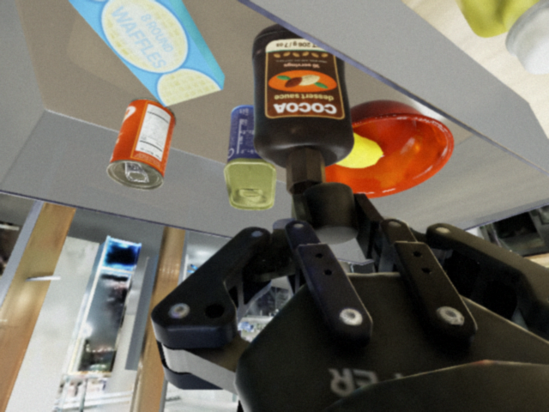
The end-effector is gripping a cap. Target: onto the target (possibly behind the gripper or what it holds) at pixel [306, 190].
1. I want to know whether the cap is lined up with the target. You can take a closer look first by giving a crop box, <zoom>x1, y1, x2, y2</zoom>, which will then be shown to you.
<zoom>260, 160, 390, 290</zoom>
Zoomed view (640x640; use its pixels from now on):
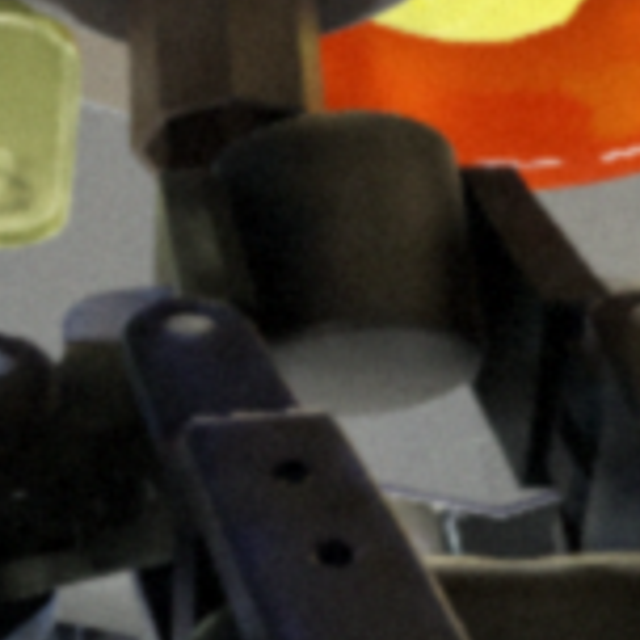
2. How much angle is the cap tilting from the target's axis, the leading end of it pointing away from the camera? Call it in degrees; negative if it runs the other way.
0
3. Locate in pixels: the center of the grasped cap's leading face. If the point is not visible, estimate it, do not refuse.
(328, 175)
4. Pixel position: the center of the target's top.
(229, 149)
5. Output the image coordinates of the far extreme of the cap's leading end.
(329, 231)
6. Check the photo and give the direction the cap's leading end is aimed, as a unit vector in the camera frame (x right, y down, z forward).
[-0.01, -0.89, 0.46]
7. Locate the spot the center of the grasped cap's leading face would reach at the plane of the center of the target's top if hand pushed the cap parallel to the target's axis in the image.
(323, 120)
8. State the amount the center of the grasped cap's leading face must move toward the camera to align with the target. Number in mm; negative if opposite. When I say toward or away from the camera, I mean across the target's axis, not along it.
-5.2
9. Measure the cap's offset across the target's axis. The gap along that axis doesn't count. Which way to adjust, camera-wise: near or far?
Far.
